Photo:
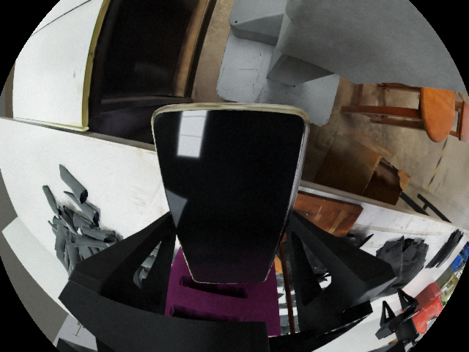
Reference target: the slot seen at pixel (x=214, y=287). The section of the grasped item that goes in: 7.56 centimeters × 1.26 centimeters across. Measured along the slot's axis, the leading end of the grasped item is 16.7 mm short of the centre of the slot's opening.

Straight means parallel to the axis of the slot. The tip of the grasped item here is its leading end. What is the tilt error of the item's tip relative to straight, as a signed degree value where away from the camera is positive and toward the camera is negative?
+7.8°

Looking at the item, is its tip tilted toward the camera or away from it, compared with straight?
away

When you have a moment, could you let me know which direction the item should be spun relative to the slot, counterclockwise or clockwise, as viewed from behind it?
Clockwise

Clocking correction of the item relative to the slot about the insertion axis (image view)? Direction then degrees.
CW 6.2 deg

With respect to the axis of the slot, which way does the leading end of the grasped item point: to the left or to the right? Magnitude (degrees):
9.5° right

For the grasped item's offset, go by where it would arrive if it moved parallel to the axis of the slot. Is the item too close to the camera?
No.

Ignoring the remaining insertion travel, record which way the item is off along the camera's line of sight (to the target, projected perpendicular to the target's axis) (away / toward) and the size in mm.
Away, 8.1 mm

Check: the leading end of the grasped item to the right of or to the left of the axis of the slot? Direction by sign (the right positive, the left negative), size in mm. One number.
12.6

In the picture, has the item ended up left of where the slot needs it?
No
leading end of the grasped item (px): [230, 279]
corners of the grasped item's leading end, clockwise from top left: [197, 273], [262, 273], [263, 283], [196, 283]
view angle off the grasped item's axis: 24.6°
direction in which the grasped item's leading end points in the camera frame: [-0.02, 0.86, 0.51]
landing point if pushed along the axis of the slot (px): [227, 286]
